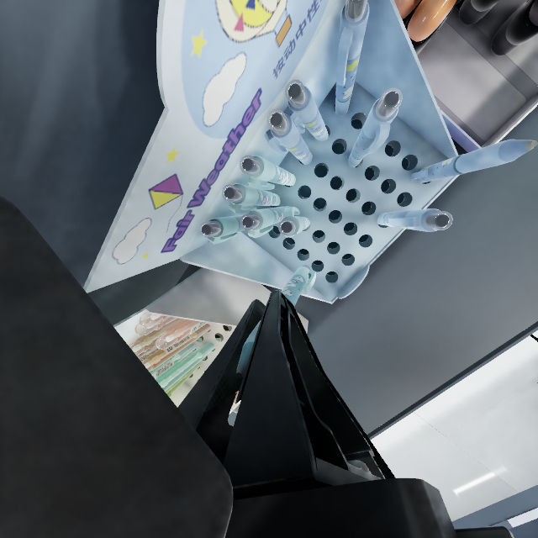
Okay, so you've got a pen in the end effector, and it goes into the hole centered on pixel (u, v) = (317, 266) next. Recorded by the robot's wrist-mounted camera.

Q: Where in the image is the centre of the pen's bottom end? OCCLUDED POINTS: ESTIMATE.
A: (305, 269)

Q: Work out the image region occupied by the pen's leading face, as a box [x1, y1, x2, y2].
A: [300, 264, 310, 274]

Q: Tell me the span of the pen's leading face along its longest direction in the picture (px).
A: 10 px

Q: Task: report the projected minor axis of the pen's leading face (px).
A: 9 px

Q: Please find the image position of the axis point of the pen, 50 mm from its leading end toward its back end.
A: (293, 288)

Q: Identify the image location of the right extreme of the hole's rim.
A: (324, 267)

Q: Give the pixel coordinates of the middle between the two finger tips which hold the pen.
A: (269, 305)

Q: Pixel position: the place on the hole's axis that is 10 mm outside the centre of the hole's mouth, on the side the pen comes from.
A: (317, 269)

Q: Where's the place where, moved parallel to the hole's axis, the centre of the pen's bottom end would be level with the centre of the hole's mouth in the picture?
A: (307, 259)

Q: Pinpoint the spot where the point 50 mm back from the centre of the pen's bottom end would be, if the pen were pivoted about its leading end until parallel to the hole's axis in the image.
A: (300, 294)

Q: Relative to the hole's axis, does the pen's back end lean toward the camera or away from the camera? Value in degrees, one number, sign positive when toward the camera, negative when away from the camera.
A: 4

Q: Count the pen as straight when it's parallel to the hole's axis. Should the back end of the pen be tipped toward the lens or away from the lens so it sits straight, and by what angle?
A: Away from the lens, 4°

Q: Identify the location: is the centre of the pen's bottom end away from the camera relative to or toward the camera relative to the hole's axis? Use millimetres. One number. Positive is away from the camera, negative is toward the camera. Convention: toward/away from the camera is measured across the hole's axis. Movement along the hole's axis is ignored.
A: -5.5
